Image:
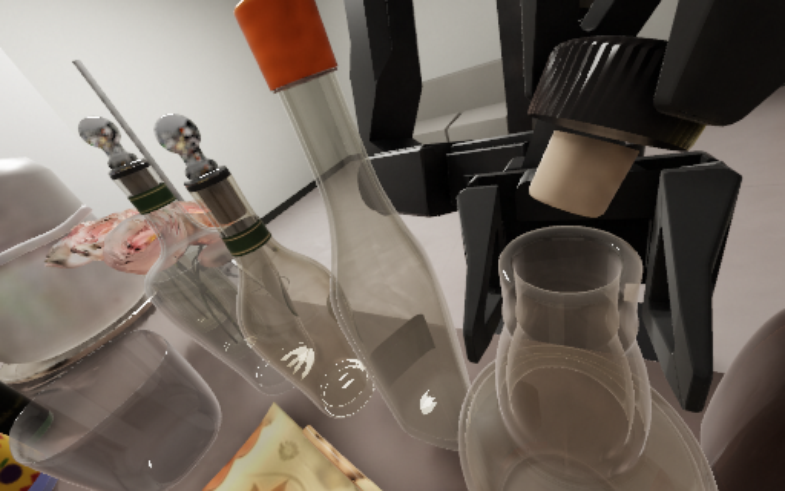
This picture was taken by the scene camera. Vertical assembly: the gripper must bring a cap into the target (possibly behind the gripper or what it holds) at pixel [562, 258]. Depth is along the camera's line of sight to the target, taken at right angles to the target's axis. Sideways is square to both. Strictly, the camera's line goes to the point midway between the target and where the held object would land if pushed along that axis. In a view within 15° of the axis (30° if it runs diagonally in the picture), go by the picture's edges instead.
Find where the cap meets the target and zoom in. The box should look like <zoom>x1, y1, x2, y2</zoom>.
<zoom>410, 0, 770, 360</zoom>
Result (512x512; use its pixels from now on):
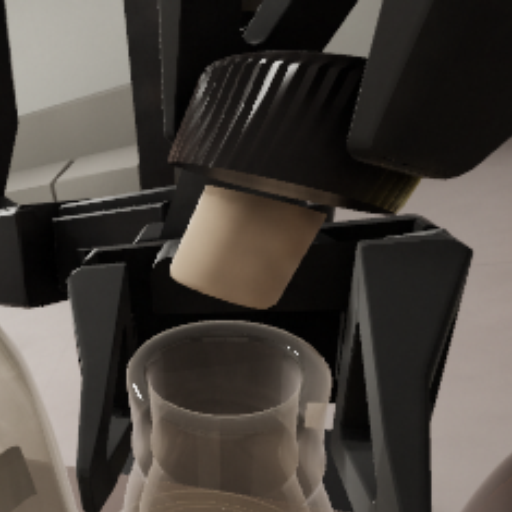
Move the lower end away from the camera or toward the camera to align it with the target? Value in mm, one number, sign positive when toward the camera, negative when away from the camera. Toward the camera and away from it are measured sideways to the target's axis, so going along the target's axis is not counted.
0.1
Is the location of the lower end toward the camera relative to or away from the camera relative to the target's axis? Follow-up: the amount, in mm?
Away, 0.1 mm
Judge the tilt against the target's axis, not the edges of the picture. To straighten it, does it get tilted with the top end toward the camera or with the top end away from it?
Top toward
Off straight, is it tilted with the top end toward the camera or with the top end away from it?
Top away
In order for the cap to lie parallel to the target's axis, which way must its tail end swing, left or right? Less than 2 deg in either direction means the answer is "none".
Left
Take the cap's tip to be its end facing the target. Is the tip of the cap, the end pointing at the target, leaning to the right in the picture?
No
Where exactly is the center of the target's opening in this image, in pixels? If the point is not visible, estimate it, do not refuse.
(217, 367)
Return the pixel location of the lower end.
(217, 290)
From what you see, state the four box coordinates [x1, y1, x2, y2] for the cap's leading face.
[167, 272, 273, 310]
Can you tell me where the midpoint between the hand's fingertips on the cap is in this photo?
(279, 158)
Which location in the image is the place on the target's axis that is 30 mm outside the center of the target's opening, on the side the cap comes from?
(216, 192)
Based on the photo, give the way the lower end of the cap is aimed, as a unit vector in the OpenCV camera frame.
[-0.23, 0.88, 0.42]
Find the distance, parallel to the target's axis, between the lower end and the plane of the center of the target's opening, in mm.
14.9 mm
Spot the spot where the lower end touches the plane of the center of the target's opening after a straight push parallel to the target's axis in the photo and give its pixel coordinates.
(218, 366)
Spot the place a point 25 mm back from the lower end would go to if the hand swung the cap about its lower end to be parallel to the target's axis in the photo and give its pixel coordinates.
(215, 111)
